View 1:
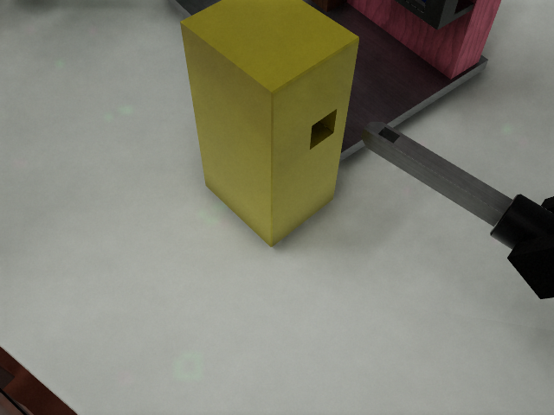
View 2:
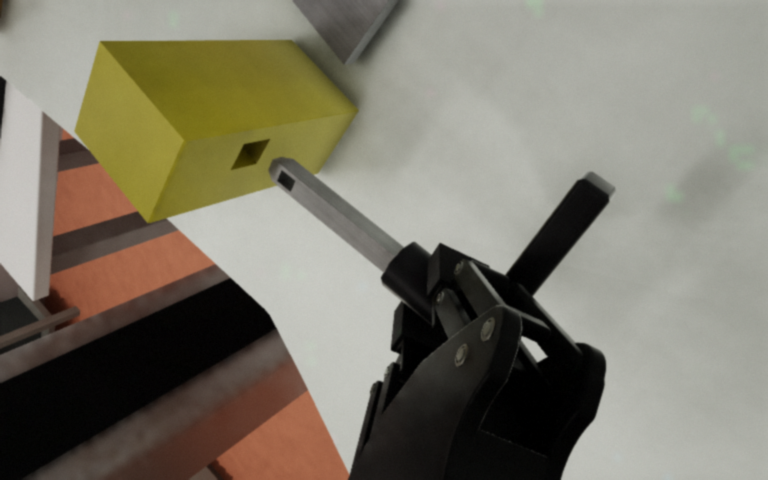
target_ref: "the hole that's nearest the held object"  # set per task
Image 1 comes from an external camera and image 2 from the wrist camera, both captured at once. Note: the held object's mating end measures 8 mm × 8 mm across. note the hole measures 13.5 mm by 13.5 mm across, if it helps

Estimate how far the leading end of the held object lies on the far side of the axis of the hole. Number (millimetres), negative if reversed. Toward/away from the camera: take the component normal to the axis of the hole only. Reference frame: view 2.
-9
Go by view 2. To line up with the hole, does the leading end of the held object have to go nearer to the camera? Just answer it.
No
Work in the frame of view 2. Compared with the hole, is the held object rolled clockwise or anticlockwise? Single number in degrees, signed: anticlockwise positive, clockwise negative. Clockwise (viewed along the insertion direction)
-2
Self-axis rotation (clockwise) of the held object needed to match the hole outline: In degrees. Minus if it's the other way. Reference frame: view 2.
-2
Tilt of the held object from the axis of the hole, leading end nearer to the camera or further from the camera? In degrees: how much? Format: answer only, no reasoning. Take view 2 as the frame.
3° further
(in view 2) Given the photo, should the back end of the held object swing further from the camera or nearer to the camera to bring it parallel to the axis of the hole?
Further
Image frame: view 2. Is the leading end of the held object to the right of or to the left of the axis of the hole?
Right
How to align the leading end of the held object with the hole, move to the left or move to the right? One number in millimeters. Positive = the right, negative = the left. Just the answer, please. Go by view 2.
-4
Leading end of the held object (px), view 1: (365, 129)
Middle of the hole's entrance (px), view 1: (323, 129)
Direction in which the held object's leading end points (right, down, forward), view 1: [-0.78, -0.55, 0.30]
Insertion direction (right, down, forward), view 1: [-0.68, -0.61, 0.41]
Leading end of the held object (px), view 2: (274, 163)
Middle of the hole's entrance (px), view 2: (250, 154)
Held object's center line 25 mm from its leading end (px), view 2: (326, 204)
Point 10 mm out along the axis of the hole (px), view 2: (267, 173)
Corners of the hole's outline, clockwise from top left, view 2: (244, 144), (270, 138), (256, 163), (230, 170)
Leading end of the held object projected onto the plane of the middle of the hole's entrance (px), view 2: (252, 138)
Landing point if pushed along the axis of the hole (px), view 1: (340, 110)
